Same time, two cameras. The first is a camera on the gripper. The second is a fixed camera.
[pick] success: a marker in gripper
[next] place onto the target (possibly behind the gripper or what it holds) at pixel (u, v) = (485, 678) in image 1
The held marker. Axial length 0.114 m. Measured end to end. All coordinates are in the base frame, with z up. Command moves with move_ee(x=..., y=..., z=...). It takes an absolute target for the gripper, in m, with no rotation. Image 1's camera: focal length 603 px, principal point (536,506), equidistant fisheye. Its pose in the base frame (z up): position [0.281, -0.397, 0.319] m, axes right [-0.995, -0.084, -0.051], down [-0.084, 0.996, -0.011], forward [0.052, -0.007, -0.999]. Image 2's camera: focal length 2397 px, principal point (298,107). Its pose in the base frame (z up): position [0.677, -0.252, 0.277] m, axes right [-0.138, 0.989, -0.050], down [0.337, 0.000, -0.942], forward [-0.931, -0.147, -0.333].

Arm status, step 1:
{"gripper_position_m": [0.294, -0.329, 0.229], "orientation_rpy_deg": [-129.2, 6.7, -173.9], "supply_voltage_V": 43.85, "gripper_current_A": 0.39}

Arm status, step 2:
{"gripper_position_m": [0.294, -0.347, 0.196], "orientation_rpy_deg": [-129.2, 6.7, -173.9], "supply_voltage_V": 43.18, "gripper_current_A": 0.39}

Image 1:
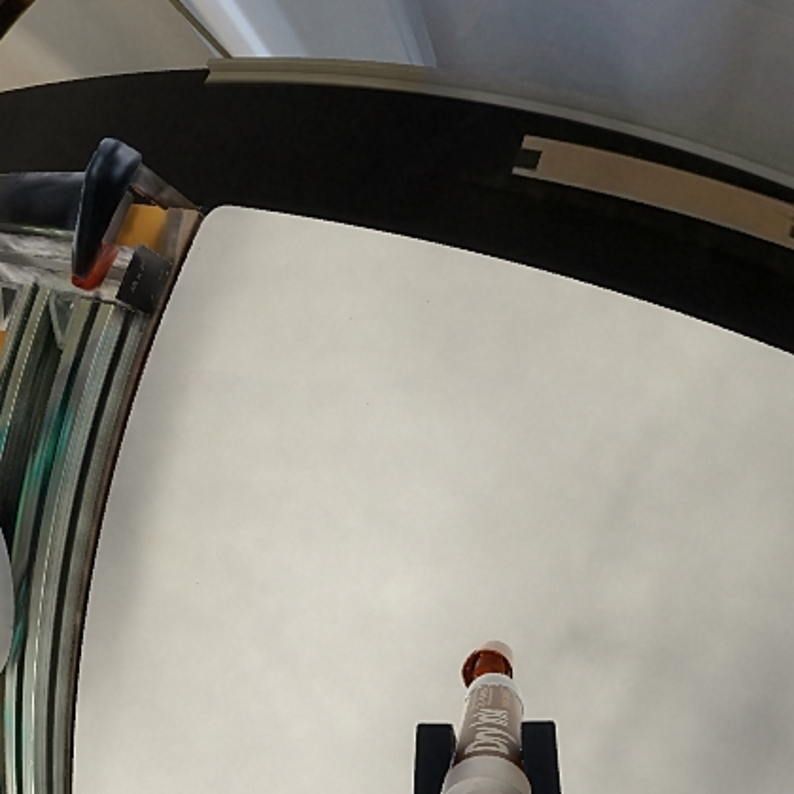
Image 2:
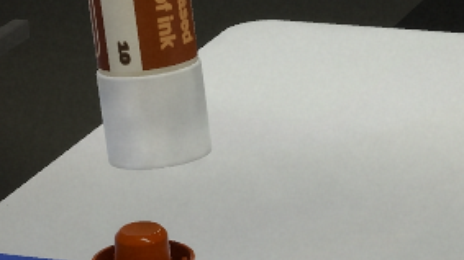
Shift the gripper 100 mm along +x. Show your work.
Now at [0.294, -0.347, 0.196]
Move by [0.100, 0.000, 0.000]
x: 0.294 + 0.100 = 0.394
y: -0.347 + 0.000 = -0.347
z: 0.196 + 0.000 = 0.196
Final answer: move_ee(x=0.394, y=-0.347, z=0.196)
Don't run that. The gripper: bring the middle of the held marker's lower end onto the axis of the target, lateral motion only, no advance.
move_ee(x=0.299, y=-0.350, z=0.196)
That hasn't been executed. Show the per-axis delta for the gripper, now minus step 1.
[0.000, -0.018, -0.033]
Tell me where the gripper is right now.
[0.294, -0.347, 0.196]
